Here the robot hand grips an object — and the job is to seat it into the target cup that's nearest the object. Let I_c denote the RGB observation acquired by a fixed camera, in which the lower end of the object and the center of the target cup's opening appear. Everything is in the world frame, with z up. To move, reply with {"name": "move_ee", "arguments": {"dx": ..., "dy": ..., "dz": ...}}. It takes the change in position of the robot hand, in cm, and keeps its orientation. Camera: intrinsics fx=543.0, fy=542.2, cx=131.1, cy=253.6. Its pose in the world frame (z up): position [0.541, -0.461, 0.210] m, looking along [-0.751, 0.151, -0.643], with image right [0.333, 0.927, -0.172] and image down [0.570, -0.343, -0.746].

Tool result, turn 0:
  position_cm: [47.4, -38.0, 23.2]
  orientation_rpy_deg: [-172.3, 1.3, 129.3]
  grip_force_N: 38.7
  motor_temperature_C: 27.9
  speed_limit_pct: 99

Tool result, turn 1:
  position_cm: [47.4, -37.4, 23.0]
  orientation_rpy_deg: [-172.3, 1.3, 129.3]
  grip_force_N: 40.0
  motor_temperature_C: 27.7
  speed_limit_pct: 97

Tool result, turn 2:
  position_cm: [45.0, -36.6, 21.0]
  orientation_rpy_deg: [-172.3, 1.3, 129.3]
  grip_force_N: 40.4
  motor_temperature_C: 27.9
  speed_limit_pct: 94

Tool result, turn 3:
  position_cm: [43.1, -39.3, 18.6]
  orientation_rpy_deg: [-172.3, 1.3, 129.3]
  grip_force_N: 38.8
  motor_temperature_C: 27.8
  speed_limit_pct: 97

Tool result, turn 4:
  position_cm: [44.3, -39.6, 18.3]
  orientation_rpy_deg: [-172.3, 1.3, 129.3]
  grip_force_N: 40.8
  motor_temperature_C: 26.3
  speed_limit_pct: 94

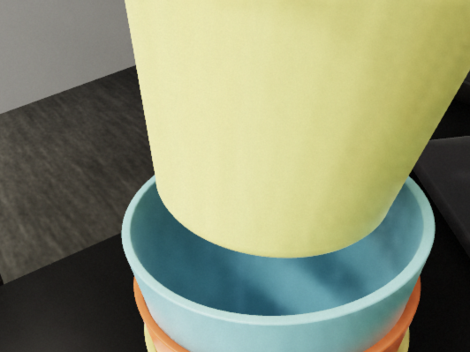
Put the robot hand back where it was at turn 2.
{"name": "move_ee", "arguments": {"dx": 0.7, "dy": 3.0, "dz": 2.7}}

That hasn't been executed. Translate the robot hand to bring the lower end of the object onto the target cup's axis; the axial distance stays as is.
{"name": "move_ee", "arguments": {"dx": 0.3, "dy": -0.2, "dz": 0.0}}
